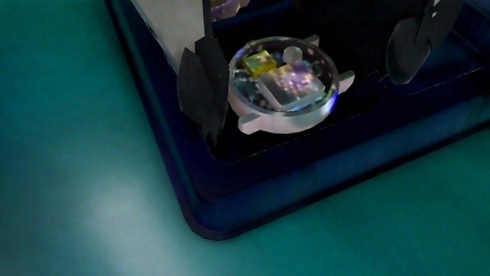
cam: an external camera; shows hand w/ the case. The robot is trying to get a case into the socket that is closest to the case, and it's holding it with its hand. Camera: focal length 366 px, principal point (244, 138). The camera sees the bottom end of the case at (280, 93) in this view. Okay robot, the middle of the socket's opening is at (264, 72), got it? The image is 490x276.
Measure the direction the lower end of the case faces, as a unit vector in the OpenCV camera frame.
[0.01, 0.57, 0.82]
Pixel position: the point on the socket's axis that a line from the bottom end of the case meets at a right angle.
(264, 67)
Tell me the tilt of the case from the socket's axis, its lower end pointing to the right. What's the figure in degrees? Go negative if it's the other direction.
-0.9
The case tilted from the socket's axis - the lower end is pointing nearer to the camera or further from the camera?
Further
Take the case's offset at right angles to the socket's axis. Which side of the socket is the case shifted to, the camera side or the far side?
The camera side, 12 mm.
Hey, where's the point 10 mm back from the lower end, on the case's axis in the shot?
(282, 72)
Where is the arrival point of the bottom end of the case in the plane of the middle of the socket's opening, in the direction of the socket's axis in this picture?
(280, 97)
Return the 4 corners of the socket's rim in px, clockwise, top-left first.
(160, 44), (296, 5), (385, 103), (217, 167)
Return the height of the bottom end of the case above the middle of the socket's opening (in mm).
2 mm
